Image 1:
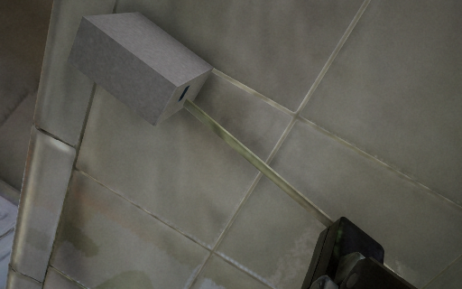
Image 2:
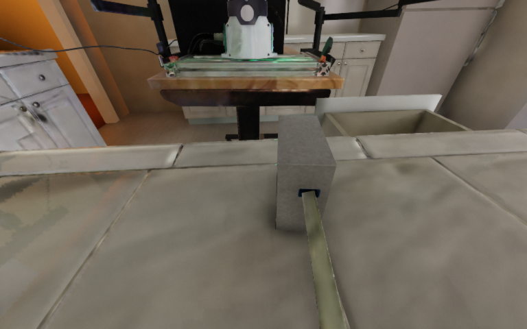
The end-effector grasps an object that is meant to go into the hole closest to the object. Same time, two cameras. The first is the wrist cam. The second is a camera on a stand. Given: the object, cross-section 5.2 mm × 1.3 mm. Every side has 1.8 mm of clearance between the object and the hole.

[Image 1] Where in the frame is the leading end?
(185, 102)
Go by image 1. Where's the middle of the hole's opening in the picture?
(183, 93)
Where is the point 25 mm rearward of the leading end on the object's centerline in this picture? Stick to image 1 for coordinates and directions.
(226, 137)
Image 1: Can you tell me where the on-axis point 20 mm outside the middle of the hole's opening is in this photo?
(218, 119)
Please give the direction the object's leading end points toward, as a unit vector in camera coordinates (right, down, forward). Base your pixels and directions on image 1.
[-0.76, -0.64, 0.10]
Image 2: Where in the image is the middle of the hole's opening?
(309, 193)
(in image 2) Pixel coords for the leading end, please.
(308, 192)
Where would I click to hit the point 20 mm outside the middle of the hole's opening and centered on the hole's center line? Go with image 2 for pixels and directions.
(316, 234)
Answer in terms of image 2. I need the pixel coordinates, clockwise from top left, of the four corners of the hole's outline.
(299, 188), (320, 189), (318, 197), (298, 196)
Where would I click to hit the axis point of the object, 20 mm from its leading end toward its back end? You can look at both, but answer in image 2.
(315, 233)
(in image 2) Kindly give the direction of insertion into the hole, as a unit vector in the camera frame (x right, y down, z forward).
[0.08, -0.60, 0.80]
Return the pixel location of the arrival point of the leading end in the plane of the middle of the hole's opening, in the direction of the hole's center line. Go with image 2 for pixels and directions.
(307, 187)
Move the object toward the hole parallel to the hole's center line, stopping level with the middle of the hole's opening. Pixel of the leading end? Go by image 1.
(179, 97)
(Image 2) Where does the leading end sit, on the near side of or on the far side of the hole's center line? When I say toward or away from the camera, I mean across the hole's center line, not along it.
near side
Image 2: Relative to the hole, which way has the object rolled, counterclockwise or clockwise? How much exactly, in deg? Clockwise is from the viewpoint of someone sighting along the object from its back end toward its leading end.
Hard to tell from this view: somewhere between 4° clockwise and 24° counterclockwise. A closer look or another angle would help.
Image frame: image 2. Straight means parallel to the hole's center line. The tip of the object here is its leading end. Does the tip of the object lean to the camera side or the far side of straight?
It leans to the far side, by 6°.
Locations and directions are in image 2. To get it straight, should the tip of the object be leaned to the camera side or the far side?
Lean it 6° to the camera side.
